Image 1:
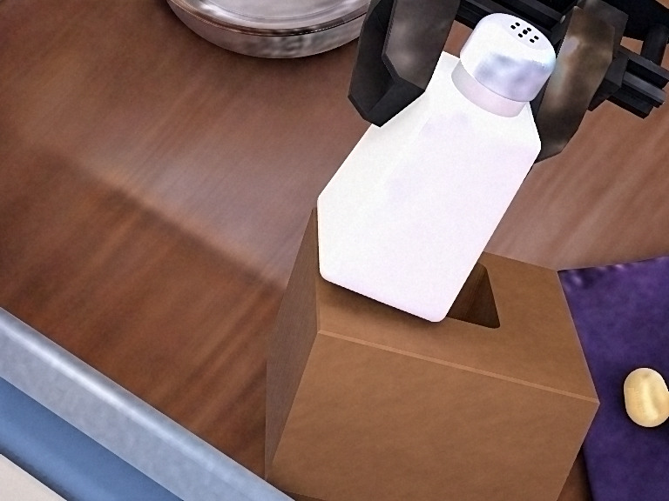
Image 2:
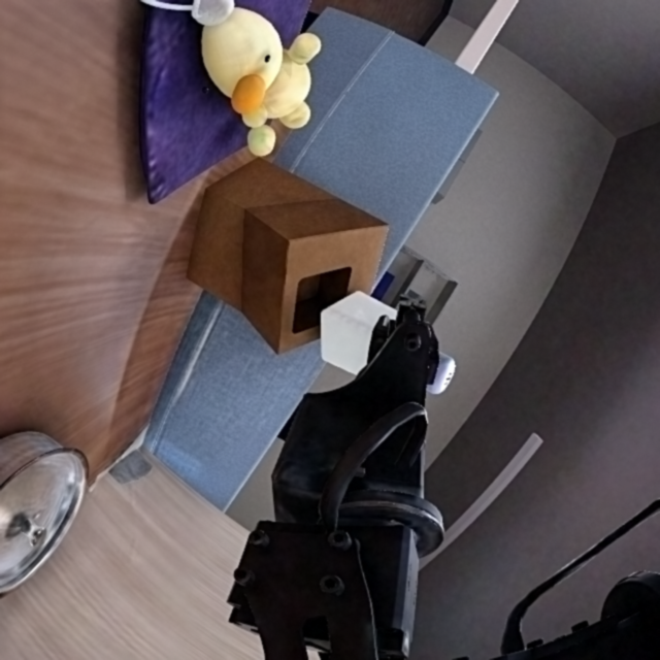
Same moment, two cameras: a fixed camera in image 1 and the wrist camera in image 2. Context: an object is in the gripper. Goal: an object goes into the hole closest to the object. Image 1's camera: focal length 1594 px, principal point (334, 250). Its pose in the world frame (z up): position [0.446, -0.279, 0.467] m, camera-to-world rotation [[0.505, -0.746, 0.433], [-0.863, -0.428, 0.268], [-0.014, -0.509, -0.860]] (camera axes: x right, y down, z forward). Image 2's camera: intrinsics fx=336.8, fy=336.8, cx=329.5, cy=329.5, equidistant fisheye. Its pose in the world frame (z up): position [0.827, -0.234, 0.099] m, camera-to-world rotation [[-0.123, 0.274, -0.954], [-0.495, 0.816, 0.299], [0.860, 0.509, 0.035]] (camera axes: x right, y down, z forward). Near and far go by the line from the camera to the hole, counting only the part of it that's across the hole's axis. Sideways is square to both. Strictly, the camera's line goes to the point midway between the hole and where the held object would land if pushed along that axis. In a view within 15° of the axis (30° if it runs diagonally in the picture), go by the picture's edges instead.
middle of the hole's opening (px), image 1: (427, 279)
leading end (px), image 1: (375, 263)
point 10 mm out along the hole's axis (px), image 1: (439, 247)
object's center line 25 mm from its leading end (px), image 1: (421, 192)
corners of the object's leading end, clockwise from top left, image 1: (314, 201), (429, 247), (439, 328), (317, 281)
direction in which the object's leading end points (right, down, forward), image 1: [-0.45, 0.73, 0.52]
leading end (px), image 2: (339, 323)
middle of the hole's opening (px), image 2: (322, 300)
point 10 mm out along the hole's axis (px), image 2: (332, 309)
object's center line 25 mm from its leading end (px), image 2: (371, 339)
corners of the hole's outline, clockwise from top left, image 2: (298, 279), (352, 265), (341, 317), (291, 335)
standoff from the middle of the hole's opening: 6 mm
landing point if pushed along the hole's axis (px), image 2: (332, 318)
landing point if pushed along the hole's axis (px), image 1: (368, 283)
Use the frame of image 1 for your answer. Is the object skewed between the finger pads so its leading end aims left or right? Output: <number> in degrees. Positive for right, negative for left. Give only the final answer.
1
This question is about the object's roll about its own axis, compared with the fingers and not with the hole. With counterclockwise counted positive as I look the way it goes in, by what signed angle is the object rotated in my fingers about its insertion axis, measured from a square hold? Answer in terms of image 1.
7°
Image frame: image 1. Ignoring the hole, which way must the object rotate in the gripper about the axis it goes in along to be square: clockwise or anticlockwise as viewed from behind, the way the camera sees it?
clockwise
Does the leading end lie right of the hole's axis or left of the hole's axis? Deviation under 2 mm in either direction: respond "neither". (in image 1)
left
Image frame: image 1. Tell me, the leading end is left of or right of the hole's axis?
left
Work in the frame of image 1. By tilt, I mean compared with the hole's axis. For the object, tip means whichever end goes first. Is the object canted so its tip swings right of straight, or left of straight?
Left
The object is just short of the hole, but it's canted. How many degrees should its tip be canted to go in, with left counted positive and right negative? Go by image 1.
-11°
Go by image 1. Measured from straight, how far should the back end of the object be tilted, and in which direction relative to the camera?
6°, away from the camera
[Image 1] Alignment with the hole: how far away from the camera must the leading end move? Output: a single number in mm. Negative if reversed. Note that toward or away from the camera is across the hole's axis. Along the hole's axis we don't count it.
15
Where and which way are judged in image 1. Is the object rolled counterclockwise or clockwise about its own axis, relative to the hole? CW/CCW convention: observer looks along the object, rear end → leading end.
counterclockwise
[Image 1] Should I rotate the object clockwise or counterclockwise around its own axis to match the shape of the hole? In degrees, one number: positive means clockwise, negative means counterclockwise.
4
